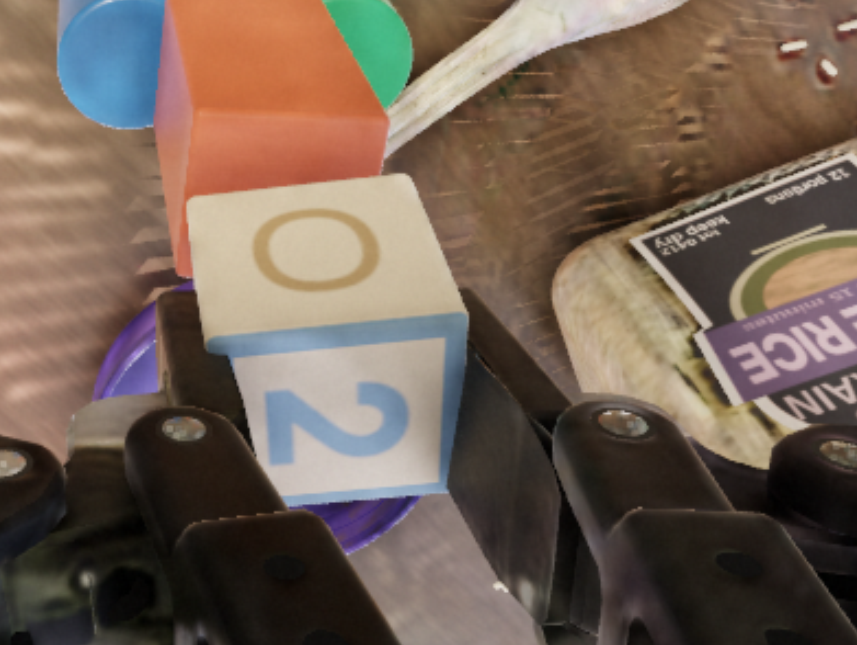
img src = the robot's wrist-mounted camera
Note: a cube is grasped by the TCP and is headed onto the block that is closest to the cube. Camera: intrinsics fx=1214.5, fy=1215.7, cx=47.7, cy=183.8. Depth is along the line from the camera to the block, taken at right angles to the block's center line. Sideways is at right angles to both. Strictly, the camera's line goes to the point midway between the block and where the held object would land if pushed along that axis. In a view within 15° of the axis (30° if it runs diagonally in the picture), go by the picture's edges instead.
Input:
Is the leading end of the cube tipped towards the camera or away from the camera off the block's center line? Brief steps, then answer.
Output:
If it were straight, the cube would be seen about 33° from end-on
It's seen about 39° from end-on
Its tail end leans 39 - 33 = 6° away from the camera, so its leading end points towards the camera
So: towards
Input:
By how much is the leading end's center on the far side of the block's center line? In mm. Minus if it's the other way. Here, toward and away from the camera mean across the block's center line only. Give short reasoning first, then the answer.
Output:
Leading end at (300, 268), block at (280, 202)
Gap along the axis ≈ 14.9 mm
Pushed straight on, it lands at (283, 218)
Its miss has a component of 16.4 px away from the camera
Scale that way ≈ 5.66 px/mm
Offset = 16.4 / 5.66 = 2.9 mm
So: +2.9
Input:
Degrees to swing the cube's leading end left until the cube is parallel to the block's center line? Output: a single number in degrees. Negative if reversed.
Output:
+2
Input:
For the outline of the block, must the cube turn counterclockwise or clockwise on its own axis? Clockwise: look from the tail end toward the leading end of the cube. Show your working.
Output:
Across its leading end, its midline runs from (193, 279) to (408, 257)
Matched to the block, that would run from (193, 263) to (405, 273)
So it's rolled about 11° counterclockwise
So: clockwise
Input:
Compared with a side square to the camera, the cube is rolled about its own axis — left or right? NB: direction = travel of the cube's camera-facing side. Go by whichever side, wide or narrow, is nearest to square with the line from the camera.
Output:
right
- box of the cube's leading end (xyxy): [184, 168, 410, 358]
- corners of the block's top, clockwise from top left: (194, 108), (394, 118), (361, 289), (174, 280)
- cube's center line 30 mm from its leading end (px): (338, 419)
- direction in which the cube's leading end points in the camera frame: [0.02, -0.56, 0.83]
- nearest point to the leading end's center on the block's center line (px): (296, 251)
